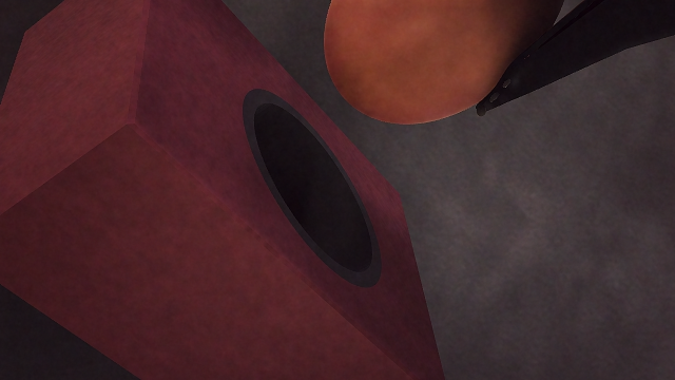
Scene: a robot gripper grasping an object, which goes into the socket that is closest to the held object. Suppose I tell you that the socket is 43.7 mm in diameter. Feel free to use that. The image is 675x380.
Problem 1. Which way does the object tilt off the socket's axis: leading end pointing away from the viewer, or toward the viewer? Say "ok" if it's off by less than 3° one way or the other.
toward

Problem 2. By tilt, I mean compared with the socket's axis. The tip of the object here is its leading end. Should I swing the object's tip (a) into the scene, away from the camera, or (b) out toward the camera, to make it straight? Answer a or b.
a

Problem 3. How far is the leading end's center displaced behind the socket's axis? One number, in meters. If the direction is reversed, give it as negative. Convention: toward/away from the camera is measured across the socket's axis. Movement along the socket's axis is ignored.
-0.0002

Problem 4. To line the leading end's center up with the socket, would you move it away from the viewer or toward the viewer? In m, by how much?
away, 0.0002 m

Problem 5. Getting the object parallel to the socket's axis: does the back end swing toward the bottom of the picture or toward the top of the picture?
down
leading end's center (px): (345, 99)
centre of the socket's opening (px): (315, 186)
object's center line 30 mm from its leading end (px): (446, 3)
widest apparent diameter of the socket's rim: 196 px
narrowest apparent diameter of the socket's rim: 63 px
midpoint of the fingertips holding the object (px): (422, 36)
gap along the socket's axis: 0.0165 m
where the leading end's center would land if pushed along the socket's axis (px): (285, 139)
